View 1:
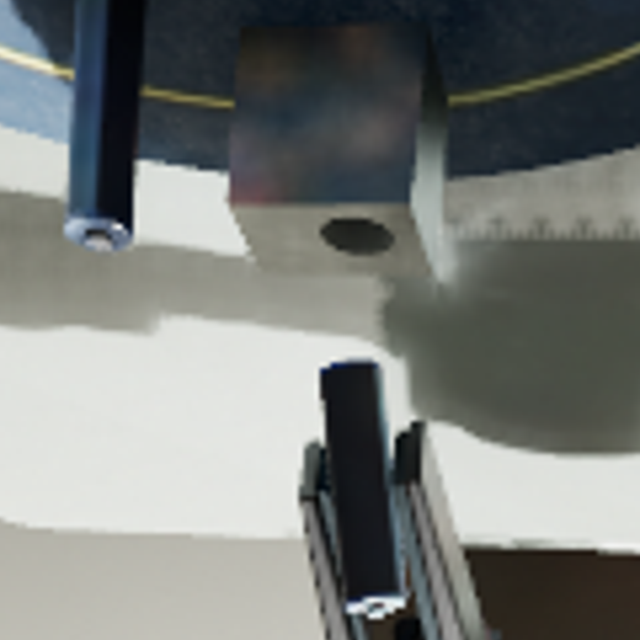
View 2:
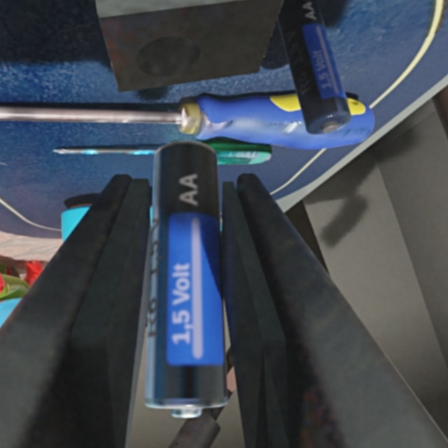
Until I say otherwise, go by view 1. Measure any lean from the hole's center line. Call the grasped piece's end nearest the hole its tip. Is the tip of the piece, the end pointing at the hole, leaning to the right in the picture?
No
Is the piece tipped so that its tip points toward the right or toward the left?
Its tip points toward the left.
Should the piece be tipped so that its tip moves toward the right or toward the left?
Its tip should move toward the right.
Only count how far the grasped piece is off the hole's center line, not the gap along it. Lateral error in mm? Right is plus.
0.9 mm
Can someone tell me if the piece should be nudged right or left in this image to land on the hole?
It should be nudged left.
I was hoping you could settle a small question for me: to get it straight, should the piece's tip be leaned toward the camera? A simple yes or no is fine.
No
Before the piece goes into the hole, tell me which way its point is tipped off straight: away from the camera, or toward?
Toward
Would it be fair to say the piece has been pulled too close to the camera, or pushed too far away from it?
pushed
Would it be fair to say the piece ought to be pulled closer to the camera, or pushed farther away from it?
pulled
